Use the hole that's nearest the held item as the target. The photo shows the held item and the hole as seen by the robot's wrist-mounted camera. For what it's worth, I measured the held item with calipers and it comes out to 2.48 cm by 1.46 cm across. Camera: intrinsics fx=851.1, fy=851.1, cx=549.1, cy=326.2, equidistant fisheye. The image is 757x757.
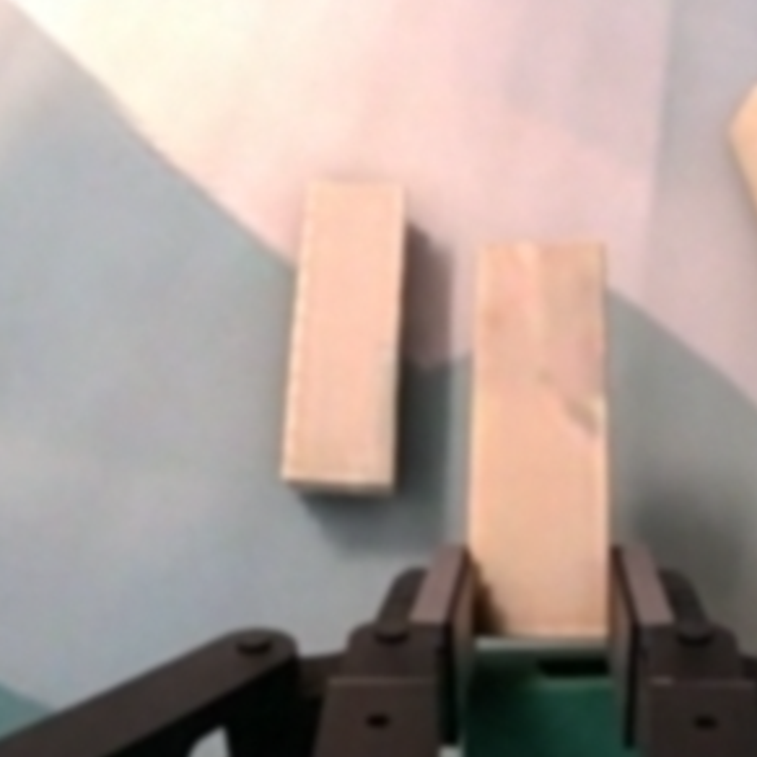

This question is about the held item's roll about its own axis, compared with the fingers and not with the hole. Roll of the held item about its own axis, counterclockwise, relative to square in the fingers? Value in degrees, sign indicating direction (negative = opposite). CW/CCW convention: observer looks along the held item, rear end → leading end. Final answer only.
-4.5
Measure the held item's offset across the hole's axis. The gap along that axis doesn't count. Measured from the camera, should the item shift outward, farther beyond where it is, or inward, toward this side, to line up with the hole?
Outward
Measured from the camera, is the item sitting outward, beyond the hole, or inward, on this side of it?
Inward
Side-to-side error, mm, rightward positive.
-12 mm
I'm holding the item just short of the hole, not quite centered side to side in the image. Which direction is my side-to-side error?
Leftward.
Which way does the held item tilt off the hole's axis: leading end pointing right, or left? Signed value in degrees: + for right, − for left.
1.2
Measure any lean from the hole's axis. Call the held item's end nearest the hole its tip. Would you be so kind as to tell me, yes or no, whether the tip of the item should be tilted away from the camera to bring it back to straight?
Yes
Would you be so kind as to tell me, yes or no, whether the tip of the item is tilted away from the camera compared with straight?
No
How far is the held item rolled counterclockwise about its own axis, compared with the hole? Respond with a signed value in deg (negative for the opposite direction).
-13.3
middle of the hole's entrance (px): (608, 666)
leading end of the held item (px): (540, 638)
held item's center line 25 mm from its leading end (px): (541, 503)
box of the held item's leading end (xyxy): [466, 636, 609, 638]
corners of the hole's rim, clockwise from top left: (534, 659), (662, 655), (686, 673), (546, 679)
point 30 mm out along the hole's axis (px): (612, 509)
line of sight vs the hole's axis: 76.2 deg
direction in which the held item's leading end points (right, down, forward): [-0.01, 0.94, -0.35]
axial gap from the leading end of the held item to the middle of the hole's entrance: 6 mm
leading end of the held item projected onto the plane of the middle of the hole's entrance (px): (540, 671)
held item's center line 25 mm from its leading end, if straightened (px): (543, 502)
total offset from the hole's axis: 13 mm
